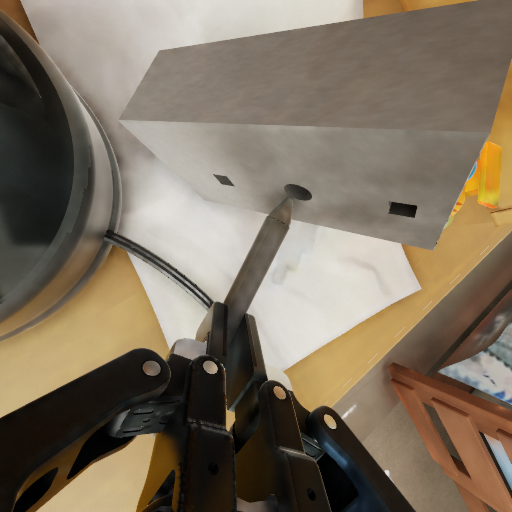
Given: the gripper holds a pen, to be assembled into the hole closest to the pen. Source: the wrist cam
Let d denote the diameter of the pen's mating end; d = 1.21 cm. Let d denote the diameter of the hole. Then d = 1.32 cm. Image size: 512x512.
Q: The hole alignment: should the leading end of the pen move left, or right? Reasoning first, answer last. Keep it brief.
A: Leading end at [290, 197], hole at [297, 192]
Gap along the axis ≈ 1.5 mm
Pushed straight in, it lands at [291, 195]
Its miss has a component of 4.9 px left
Scale that way ≈ 2.2 px/mm
Offset = 4.9 / 2.2 = 2.2 mm
Answer: Right
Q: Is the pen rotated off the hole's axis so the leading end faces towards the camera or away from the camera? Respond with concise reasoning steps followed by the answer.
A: If it were straight, the pen would be seen about 66° from end-on
It's seen about 80° from end-on
Its tail end leans 80 - 66 = 14° away from the camera, so its leading end points towards the camera
Answer: Towards
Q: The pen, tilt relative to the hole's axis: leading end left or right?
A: Right
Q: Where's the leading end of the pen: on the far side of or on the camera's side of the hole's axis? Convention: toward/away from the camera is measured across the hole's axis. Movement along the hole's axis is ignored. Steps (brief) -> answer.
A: Leading end at [290, 197], hole at [297, 192]
Gap along the axis ≈ 1.5 mm
Pushed straight in, it lands at [291, 195]
Its miss has a component of 4.6 px away from the camera
Scale that way ≈ 0.97 px/mm
Offset = 4.6 / 0.97 = 4.7 mm
Answer: Far side
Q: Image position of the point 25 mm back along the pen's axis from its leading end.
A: [265, 246]
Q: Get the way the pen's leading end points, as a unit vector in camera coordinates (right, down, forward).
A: [0.45, -0.89, -0.07]
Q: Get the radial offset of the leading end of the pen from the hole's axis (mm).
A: 5.3
